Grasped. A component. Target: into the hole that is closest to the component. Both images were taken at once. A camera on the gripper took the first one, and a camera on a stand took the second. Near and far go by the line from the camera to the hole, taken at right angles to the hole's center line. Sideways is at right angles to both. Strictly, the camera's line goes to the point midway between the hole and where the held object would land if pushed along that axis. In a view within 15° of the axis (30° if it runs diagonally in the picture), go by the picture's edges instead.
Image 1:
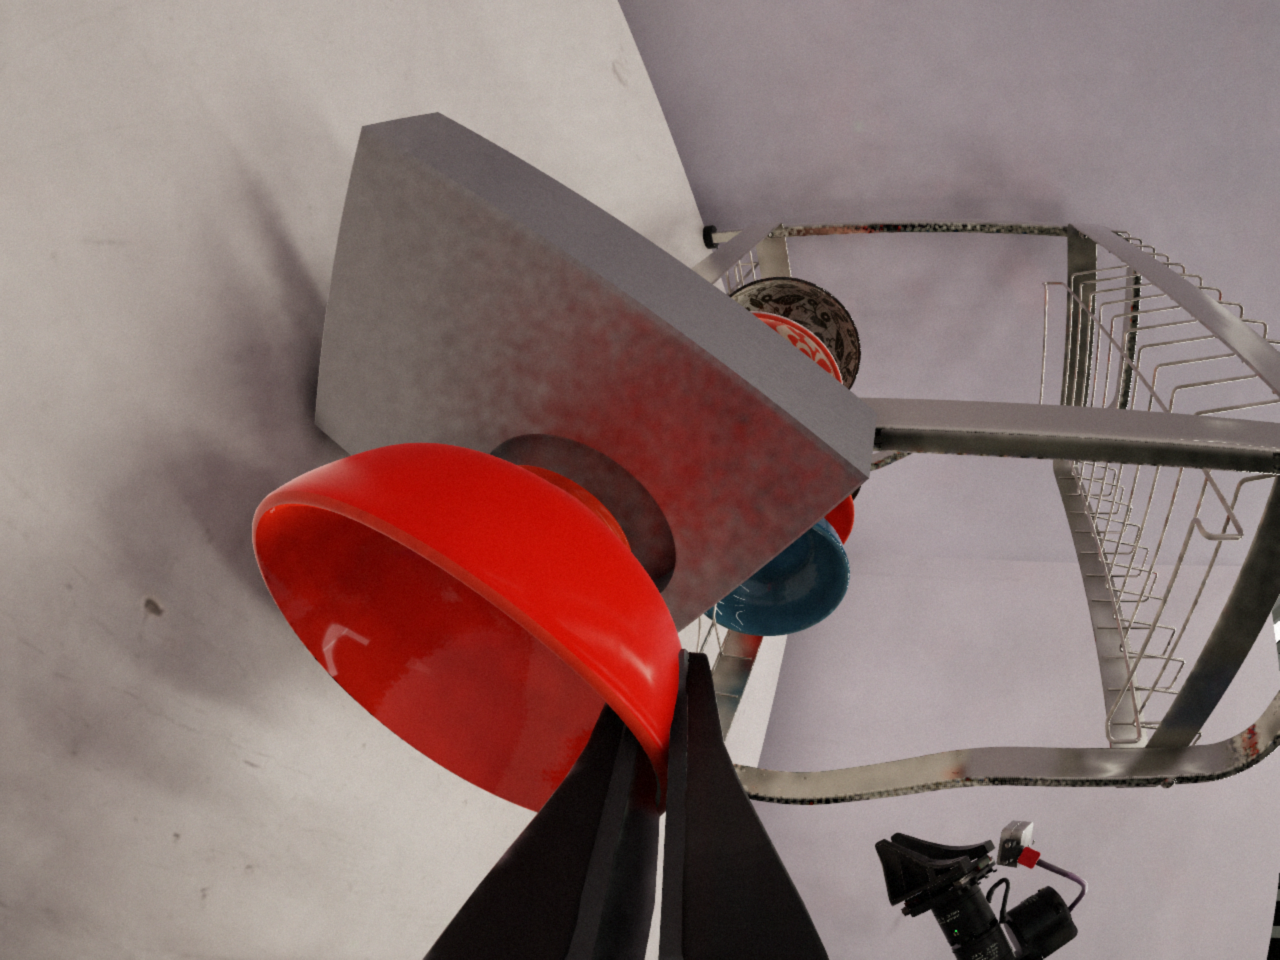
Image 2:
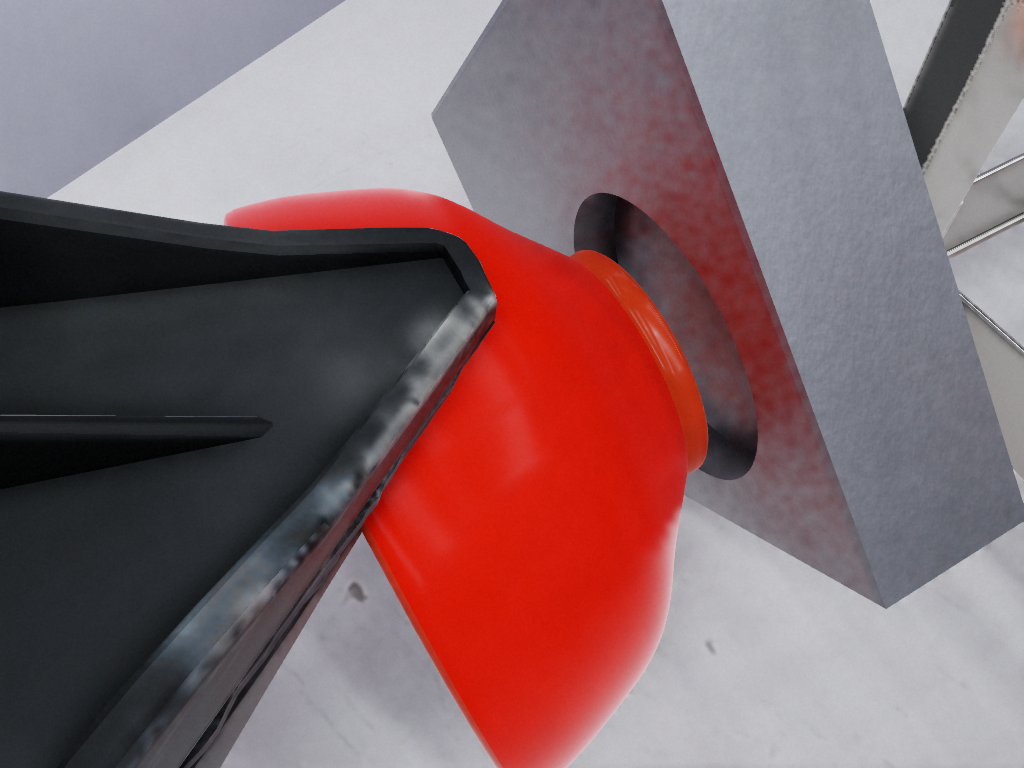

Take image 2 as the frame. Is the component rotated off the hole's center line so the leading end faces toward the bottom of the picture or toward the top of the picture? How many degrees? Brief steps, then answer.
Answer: Leading end at (635, 360)
50 mm back along its center line: (413, 478)
If it were straight, that would be at (413, 477)
The difference has a component of 1.0 px toward the bottom of the picture
At about 5.26 px/mm, that's 1.0 / 5.26 = 0.2 mm
Its back end leans asin(0.2 / 50) = 0° that way
Answer: 0°
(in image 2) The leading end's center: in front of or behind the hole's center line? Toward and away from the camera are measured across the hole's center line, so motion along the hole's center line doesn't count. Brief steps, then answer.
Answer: Image 2: leading end at (635, 360), hole at (654, 341)
Image 1: leading end at (552, 536), hole at (571, 529)
Let g be the gap along the axis, d the offset away from image 2's camera, and s the offset downward in image 2
s ≈ 1.7 mm
In image 2 it looks 5.1 mm out along the axis: 0.93 g + 0.36 d = 5.1
In image 1 it looks -3.0 mm across the axis (right is positive): -0.96 d + 0.28 s = -3.0
Solving: g = 4.1 mm, d = 3.6 mm
Answer: Behind
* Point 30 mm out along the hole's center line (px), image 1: (516, 604)
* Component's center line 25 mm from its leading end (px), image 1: (505, 599)
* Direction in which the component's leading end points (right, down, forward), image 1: [0.38, -0.57, 0.73]
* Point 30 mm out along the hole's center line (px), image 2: (522, 410)
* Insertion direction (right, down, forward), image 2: [0.88, -0.45, 0.17]
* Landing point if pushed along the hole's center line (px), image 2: (652, 351)
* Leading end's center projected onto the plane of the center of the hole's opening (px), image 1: (559, 527)
